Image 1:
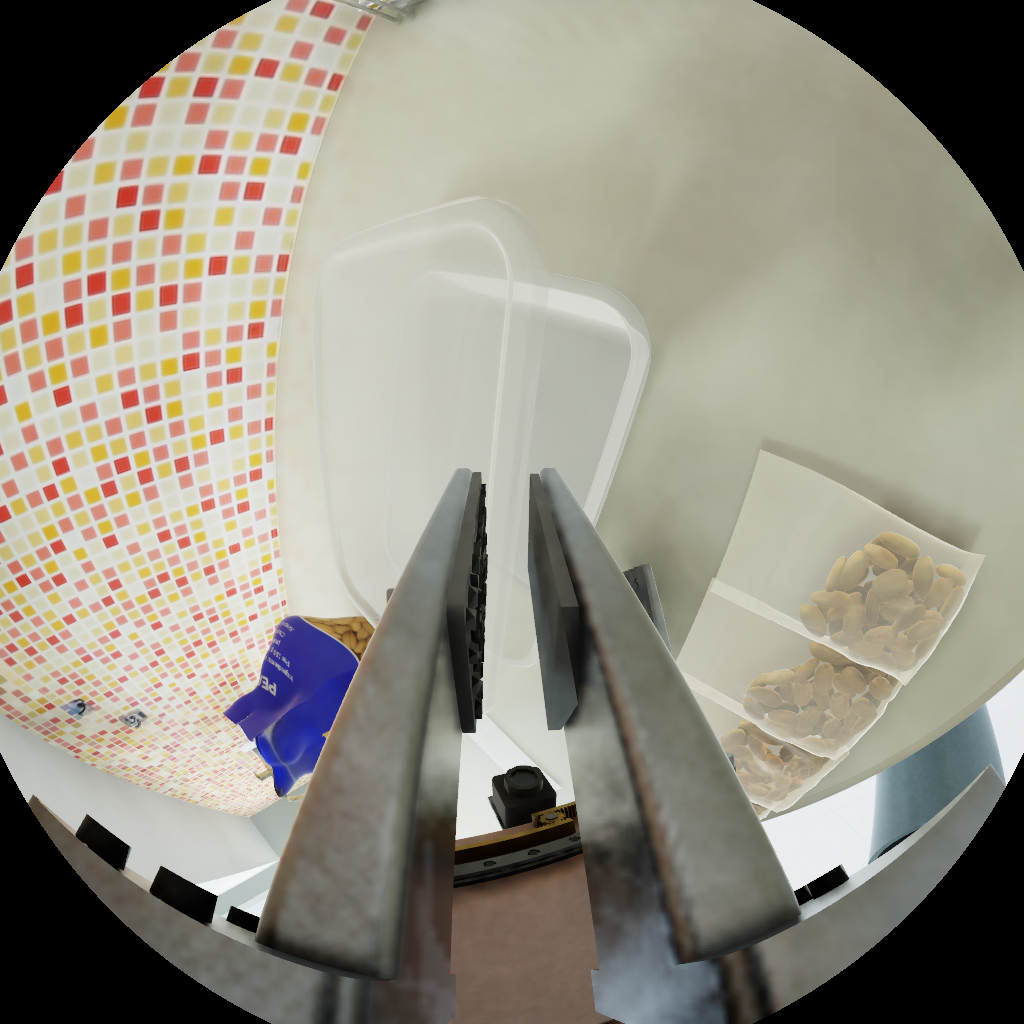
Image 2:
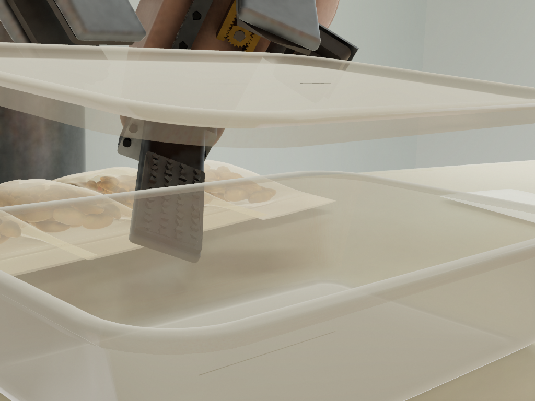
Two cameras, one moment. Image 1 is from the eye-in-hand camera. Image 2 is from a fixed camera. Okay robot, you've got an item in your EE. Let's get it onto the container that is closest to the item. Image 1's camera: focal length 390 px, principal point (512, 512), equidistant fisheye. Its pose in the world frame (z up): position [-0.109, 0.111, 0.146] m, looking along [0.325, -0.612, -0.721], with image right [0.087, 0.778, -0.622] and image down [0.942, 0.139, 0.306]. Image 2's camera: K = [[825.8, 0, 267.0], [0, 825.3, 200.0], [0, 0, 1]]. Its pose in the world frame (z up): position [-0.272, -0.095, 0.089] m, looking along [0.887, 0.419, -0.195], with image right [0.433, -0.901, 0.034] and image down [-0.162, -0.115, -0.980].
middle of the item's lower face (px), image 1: (388, 480)

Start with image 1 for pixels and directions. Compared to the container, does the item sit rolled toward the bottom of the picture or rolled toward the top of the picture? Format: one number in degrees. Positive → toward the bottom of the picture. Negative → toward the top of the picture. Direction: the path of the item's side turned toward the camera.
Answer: -6

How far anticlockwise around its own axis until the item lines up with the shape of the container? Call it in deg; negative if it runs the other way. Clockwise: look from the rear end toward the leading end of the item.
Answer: -6
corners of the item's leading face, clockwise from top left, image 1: (324, 247), (561, 186), (491, 731), (344, 583)

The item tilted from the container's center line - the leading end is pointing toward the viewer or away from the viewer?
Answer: toward
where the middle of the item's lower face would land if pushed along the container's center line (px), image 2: (264, 226)
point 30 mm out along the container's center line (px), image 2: (281, 110)
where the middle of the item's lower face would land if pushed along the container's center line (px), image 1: (461, 458)
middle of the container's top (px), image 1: (464, 478)
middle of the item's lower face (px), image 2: (268, 89)

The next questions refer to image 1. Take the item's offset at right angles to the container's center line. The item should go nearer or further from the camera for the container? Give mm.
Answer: Further, 2.2 mm.

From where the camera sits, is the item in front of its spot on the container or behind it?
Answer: in front
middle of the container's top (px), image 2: (277, 220)

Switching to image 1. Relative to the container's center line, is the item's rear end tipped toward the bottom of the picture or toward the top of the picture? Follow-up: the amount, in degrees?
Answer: 1° up
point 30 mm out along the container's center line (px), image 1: (406, 498)

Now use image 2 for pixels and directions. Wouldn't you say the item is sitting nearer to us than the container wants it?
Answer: Yes

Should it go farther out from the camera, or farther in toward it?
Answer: Farther out from the camera, 7.7 mm.

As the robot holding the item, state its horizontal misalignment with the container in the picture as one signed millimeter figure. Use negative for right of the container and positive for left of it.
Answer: +3.4 mm
